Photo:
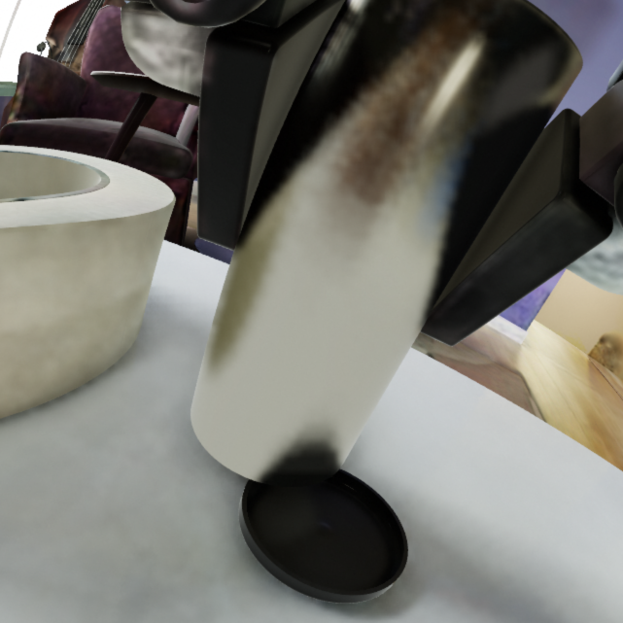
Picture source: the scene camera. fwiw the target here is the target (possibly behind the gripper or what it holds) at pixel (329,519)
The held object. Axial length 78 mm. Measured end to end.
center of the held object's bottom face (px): (271, 423)
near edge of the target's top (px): (308, 585)
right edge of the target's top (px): (408, 555)
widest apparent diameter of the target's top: 181 px
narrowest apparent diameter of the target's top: 119 px
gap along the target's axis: 6.4 mm
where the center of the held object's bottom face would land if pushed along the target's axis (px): (261, 448)
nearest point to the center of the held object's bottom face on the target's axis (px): (342, 495)
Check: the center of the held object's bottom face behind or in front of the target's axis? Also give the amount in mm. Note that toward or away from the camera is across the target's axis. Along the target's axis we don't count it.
behind, 11.1 mm
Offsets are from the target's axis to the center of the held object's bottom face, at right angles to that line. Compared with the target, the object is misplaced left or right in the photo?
Left
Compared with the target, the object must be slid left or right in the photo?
Right
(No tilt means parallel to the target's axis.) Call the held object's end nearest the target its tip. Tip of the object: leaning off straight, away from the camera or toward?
Away
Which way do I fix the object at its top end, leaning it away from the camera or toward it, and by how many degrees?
Away from the camera, 6°
